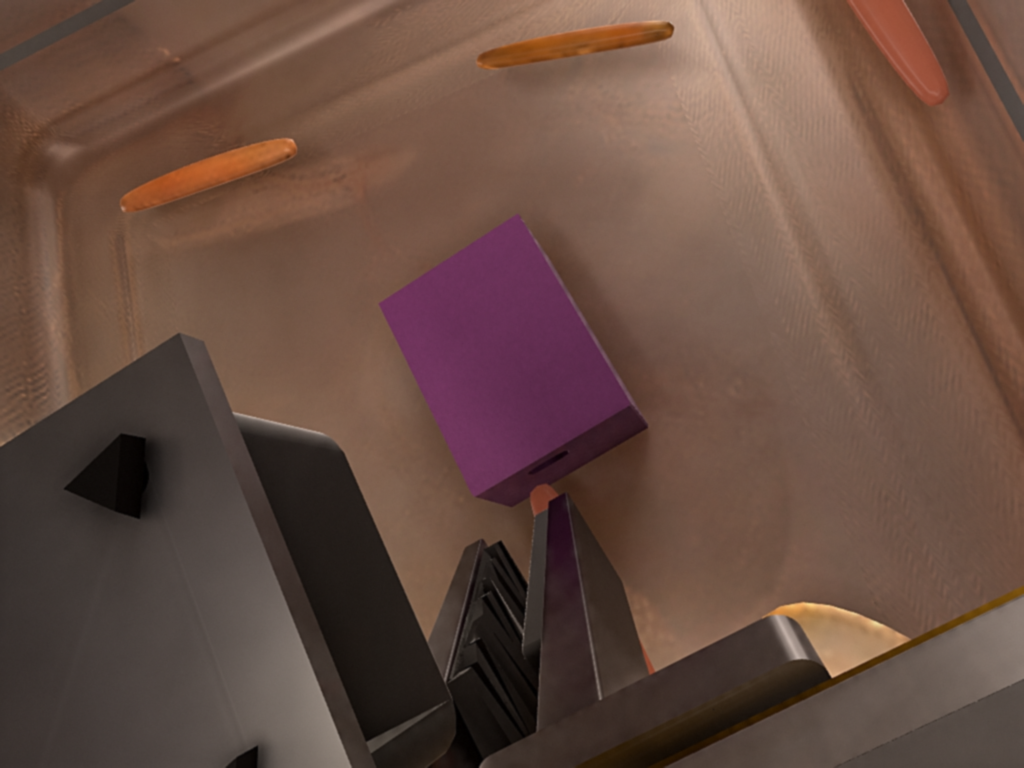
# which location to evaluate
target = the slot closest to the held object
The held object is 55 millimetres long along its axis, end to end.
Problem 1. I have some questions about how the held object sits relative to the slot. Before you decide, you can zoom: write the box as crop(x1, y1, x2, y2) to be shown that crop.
crop(470, 410, 590, 530)
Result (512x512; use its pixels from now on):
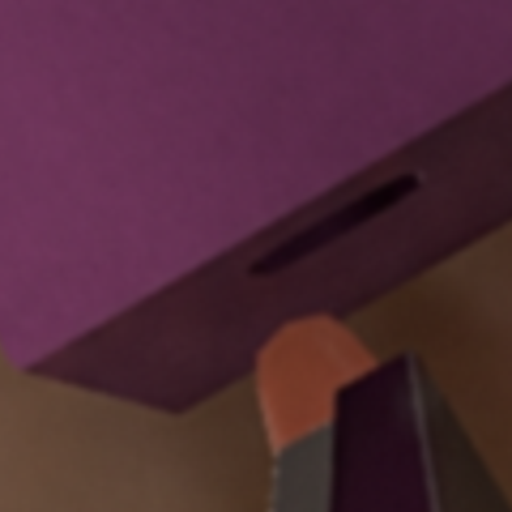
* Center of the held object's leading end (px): [289, 325]
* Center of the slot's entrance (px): [336, 225]
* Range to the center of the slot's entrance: 15.1 cm
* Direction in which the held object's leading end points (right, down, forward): [-0.40, -0.76, 0.51]
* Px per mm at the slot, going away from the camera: 5.6
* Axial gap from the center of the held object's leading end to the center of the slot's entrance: 2 mm
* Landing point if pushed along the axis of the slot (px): [273, 294]
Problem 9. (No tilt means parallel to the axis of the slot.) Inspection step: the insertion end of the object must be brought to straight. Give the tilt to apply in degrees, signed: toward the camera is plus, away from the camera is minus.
10°
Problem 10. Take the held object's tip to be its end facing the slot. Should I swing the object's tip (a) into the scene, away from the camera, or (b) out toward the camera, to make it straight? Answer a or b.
b
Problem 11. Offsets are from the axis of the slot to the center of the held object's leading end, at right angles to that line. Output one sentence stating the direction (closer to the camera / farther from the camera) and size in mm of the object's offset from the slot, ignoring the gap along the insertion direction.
The object is 6 mm farther from the camera.
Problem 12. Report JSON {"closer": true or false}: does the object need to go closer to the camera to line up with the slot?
{"closer": true}
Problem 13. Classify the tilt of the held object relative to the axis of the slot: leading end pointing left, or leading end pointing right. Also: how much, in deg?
Right, 1°
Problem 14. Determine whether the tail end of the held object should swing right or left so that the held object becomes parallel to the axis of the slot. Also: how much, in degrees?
Right, 1°
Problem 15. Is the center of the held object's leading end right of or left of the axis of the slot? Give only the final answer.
Left
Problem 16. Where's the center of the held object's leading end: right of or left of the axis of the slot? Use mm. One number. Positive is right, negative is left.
-4
